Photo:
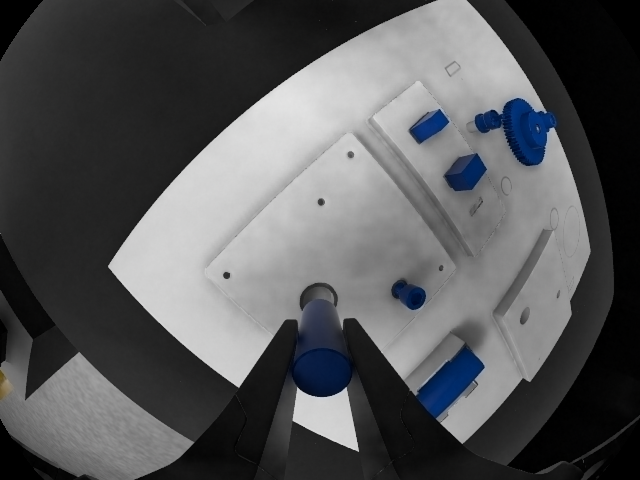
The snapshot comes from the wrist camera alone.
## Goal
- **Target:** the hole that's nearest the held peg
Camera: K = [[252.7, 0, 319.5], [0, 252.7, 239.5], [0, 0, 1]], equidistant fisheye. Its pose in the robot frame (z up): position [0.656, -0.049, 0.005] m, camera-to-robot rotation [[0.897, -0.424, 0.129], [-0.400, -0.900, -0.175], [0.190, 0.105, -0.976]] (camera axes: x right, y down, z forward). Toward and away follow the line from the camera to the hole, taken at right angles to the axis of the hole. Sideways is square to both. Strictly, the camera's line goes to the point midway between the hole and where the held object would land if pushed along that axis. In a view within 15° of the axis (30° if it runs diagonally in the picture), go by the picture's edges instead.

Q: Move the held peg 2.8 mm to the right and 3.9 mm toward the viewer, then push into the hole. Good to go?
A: Not yet. That move goes the wrong way. Tilt the held peg's rear end 7 deg to the right and 8 deg away from the viewer, pivoting on its leading end. Shift the held peg 2.8 mm to the right and 3.9 mm away from the viewer. Then push it straight in.
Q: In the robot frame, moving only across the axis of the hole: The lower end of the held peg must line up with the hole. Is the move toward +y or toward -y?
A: -y
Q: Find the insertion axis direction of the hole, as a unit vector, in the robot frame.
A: [0.00, 0.00, -1.00]
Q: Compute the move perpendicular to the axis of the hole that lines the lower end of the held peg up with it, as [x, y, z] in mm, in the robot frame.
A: [2.9, -3.8, 0.0]
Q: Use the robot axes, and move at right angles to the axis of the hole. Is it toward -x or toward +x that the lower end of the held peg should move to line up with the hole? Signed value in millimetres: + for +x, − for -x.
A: 2.9
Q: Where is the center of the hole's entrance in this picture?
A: (318, 301)
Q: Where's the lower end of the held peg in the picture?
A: (319, 315)
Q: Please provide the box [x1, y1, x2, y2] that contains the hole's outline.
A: [303, 286, 334, 315]
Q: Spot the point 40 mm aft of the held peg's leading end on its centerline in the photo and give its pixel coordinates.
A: (321, 359)
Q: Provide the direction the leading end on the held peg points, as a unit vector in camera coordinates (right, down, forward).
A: [-0.01, -0.04, 1.00]
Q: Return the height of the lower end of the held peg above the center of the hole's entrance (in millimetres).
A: 24.7 mm
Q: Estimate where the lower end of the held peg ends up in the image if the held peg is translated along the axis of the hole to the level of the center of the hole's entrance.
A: (311, 298)
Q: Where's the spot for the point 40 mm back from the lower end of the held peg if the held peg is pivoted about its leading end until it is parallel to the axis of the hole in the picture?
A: (344, 365)
